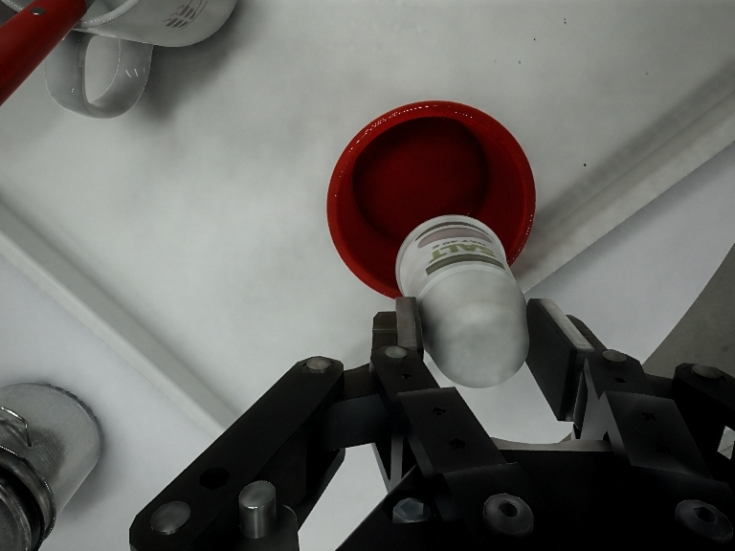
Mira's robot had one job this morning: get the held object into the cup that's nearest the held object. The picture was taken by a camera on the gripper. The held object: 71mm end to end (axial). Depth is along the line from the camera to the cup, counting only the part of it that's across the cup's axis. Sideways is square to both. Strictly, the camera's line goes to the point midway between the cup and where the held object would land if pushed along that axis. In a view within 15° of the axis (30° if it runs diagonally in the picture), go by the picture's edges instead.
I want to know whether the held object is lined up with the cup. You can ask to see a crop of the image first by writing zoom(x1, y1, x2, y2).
zoom(280, 90, 690, 500)
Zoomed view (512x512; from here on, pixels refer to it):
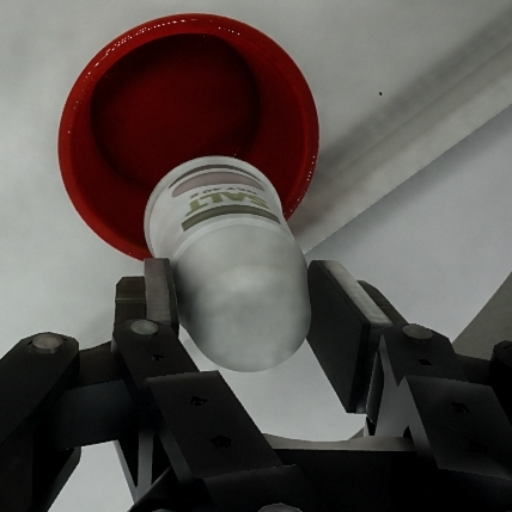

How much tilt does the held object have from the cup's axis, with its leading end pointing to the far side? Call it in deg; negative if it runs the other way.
-1

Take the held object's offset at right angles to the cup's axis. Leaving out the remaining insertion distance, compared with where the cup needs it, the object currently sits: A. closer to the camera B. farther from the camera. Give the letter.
B
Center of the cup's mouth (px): (187, 149)
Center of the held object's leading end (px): (212, 221)
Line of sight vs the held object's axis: 22°
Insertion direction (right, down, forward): [0.03, -0.35, 0.94]
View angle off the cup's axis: 14°

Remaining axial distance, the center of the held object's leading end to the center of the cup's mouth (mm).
Unclear when looking along the axis: probably 13 to 36 mm. A side view would help.
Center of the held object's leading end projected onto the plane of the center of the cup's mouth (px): (205, 203)
